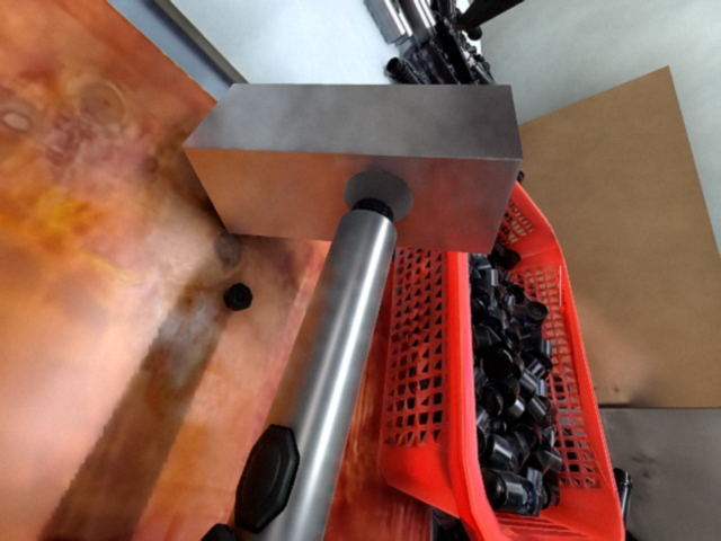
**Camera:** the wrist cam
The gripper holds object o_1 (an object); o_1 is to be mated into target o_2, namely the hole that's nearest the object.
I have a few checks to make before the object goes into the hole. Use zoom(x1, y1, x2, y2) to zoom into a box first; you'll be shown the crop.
zoom(200, 80, 530, 410)
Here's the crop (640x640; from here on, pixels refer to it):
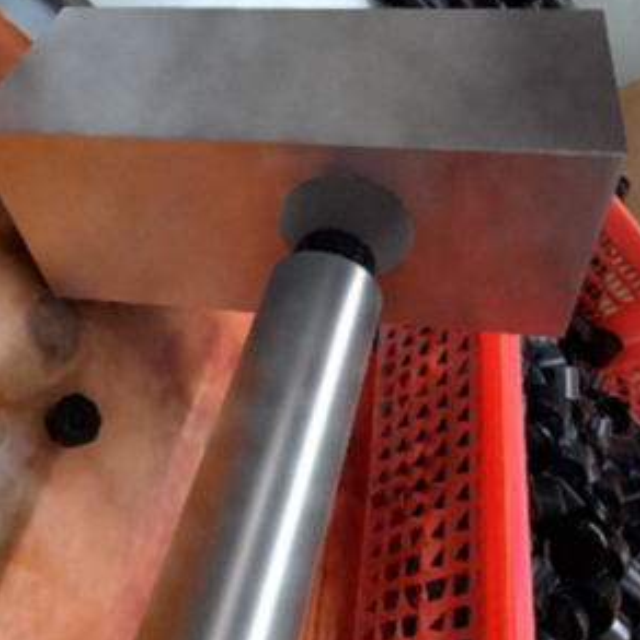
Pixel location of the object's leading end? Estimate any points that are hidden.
(336, 254)
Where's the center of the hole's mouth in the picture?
(345, 230)
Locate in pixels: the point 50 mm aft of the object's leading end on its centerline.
(278, 441)
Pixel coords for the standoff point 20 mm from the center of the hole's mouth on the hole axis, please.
(331, 293)
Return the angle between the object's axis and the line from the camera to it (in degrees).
48.0°
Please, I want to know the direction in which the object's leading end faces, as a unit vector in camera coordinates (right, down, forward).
[0.24, -0.81, 0.53]
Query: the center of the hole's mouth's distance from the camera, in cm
15.7 cm
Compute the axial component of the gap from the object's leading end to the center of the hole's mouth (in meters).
0.0030 m
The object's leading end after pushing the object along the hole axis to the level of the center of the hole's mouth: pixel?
(338, 246)
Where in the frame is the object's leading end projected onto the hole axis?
(343, 239)
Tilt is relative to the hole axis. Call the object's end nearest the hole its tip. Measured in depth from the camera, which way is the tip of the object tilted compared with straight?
Toward the camera
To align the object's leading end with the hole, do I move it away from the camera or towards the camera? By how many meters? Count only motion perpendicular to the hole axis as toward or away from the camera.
towards, 0.0051 m
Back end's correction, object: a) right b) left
a
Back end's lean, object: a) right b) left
b
